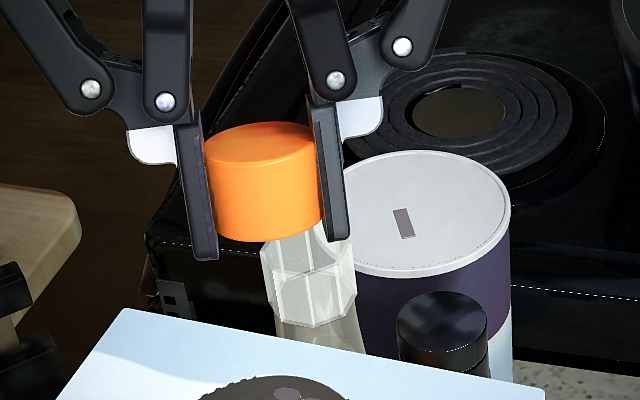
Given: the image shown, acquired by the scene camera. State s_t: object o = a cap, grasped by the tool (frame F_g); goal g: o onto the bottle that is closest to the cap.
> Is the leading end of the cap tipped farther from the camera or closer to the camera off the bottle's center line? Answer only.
closer
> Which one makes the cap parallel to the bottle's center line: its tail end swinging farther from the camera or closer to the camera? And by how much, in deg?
closer, 13 degrees
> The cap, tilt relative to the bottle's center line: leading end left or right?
left
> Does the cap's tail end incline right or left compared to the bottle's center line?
right
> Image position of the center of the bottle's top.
[305, 247]
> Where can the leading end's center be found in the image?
[269, 218]
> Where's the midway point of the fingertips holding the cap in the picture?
[272, 242]
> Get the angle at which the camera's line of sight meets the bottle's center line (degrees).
51 degrees
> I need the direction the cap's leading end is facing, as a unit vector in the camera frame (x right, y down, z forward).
[0.11, 0.91, 0.39]
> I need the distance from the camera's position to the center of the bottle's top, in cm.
34.2 cm
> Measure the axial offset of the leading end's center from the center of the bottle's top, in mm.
13.2 mm
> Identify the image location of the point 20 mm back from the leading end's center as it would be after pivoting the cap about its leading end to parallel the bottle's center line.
[258, 158]
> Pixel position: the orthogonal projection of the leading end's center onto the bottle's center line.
[299, 209]
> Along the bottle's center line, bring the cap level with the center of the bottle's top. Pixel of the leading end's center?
[275, 256]
